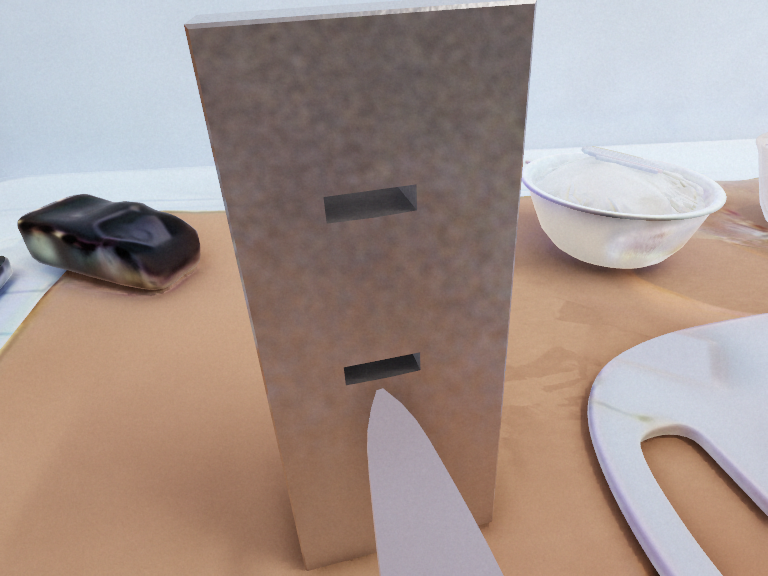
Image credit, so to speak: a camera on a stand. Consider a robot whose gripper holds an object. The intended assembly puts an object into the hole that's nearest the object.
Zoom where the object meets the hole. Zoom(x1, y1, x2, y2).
zoom(240, 266, 550, 576)
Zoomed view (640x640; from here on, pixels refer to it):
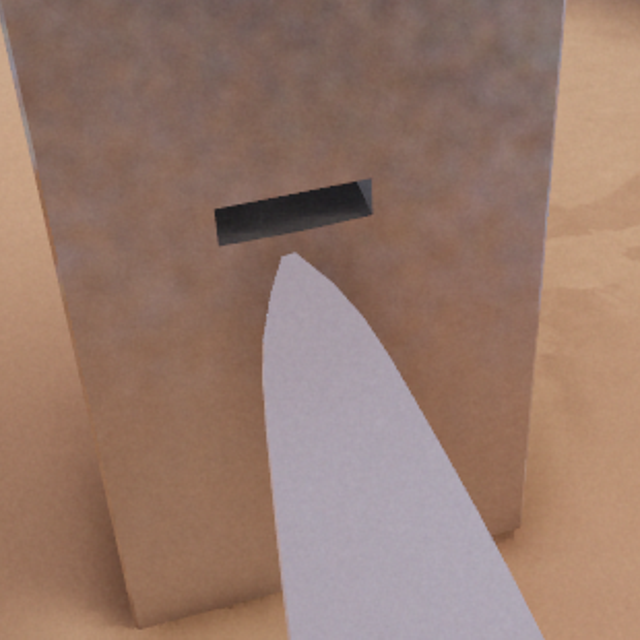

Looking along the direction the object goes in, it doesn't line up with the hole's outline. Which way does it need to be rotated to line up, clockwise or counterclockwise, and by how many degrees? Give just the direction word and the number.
counterclockwise 11

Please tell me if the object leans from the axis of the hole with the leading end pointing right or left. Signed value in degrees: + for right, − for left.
1

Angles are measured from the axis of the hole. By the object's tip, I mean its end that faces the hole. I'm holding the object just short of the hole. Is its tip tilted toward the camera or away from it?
Toward the camera.

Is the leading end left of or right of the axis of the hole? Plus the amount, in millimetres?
Left, 2 mm

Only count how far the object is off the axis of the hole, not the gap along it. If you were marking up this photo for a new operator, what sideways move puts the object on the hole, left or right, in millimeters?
Right, 2 mm

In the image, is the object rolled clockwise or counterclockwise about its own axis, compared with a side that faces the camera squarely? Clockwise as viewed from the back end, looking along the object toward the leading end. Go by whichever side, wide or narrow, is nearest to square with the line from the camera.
Clockwise

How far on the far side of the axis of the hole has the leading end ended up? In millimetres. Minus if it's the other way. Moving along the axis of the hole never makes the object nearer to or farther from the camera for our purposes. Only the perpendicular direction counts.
-7

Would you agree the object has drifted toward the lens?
Yes
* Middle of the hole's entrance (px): (295, 213)
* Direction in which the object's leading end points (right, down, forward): [-0.24, -0.54, 0.81]
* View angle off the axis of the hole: 41 degrees
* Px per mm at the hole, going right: 8.7
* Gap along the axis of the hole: 14 mm
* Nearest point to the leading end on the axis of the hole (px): (326, 293)
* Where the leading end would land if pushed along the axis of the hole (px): (260, 177)
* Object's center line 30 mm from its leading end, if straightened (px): (379, 506)
